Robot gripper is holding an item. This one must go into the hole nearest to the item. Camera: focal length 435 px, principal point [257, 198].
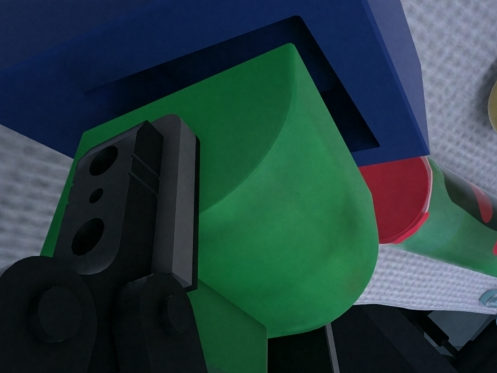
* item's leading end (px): [238, 167]
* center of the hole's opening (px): [244, 122]
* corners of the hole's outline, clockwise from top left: [81, 92], [299, 13], [381, 146], [215, 177]
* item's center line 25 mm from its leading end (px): [234, 241]
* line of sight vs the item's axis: 49.8°
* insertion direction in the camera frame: [0.04, -0.94, 0.35]
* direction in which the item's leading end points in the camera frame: [0.02, -0.81, 0.59]
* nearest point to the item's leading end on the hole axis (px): [241, 162]
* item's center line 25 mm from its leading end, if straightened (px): [233, 251]
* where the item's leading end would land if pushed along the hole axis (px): [240, 127]

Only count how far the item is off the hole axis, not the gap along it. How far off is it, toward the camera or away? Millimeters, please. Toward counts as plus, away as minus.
-3.6 mm

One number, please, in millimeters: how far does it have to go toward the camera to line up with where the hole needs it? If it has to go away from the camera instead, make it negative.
+3.6 mm

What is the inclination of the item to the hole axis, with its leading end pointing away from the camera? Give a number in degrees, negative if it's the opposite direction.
+16.1

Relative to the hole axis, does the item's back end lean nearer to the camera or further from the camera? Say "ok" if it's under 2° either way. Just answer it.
nearer

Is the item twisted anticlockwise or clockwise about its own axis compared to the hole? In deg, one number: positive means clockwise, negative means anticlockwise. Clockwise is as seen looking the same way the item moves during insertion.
+1.0

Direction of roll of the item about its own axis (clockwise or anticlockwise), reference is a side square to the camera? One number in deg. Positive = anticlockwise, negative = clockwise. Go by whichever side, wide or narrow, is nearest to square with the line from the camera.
+31.9

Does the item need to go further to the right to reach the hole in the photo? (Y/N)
Y

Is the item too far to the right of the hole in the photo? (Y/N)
N
